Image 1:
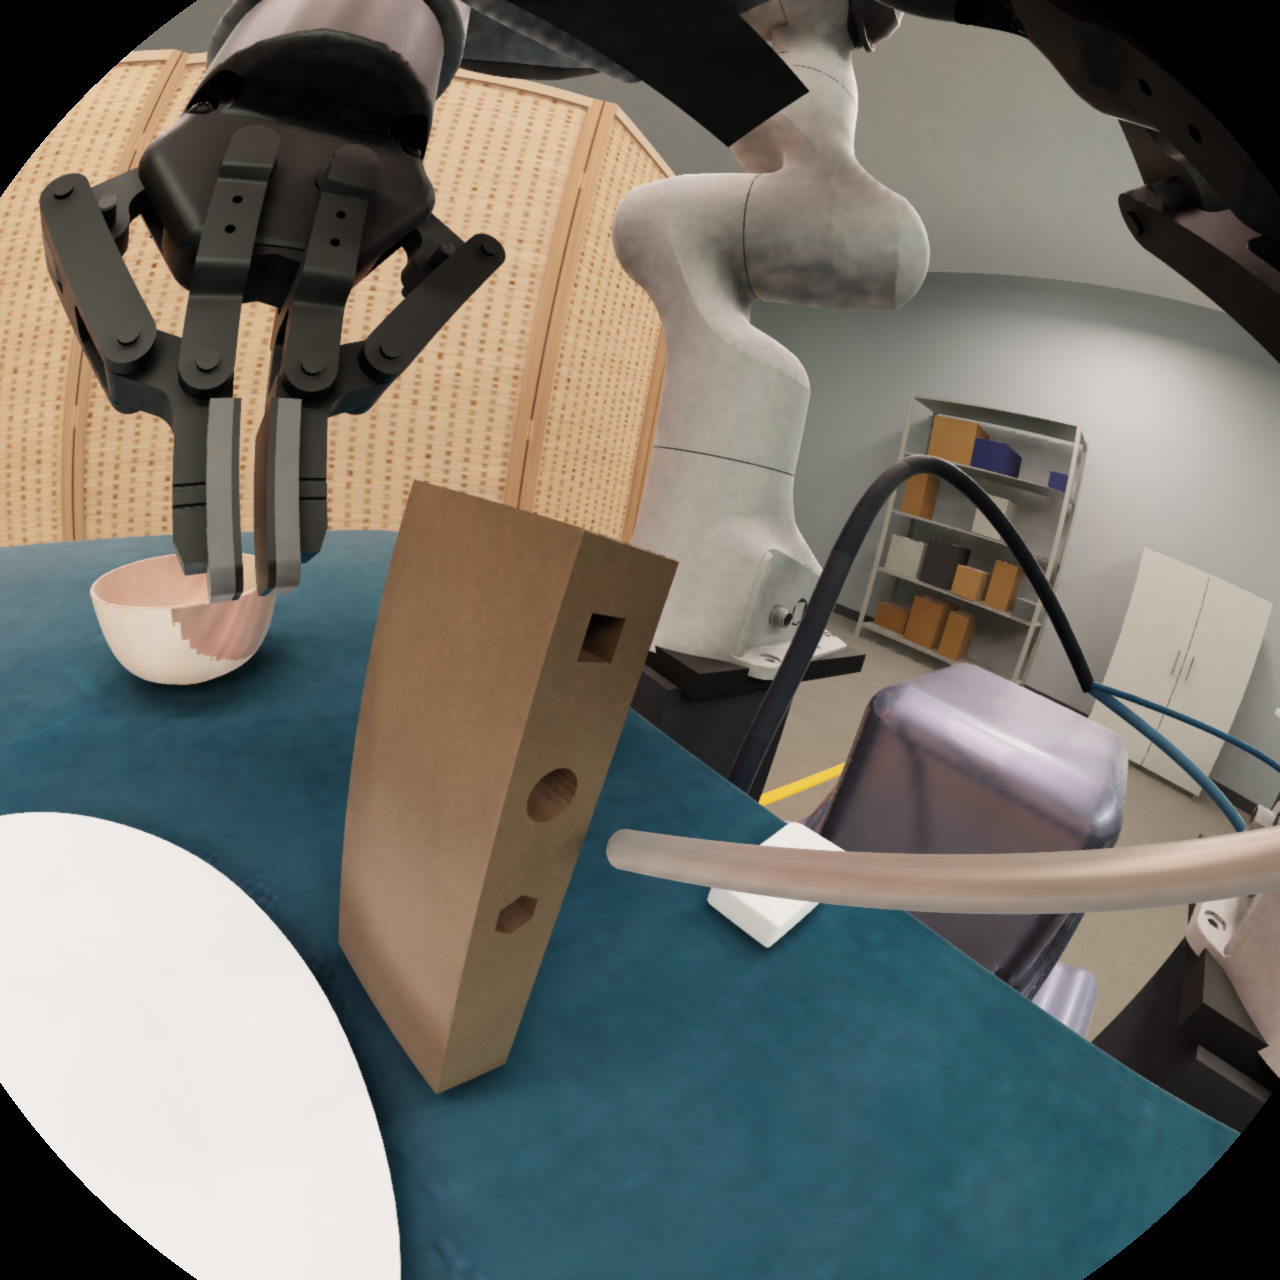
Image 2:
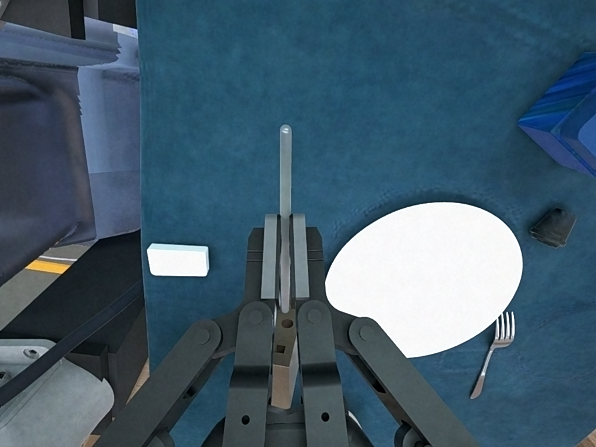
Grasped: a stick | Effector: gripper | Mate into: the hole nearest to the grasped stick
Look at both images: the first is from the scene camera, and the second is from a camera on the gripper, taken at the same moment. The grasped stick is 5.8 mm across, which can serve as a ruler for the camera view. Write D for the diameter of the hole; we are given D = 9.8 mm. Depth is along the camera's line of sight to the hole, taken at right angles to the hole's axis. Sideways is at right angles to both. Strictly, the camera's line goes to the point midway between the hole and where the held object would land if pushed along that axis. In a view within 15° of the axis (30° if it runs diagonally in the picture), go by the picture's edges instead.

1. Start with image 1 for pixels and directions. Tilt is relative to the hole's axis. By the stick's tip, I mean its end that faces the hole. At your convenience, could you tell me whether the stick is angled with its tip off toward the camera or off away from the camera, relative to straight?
Away
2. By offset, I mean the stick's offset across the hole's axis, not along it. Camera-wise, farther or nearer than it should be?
Farther
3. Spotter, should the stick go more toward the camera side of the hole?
Yes
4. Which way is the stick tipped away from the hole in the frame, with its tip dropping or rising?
dropping
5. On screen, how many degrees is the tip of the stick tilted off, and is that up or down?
18.7°, down
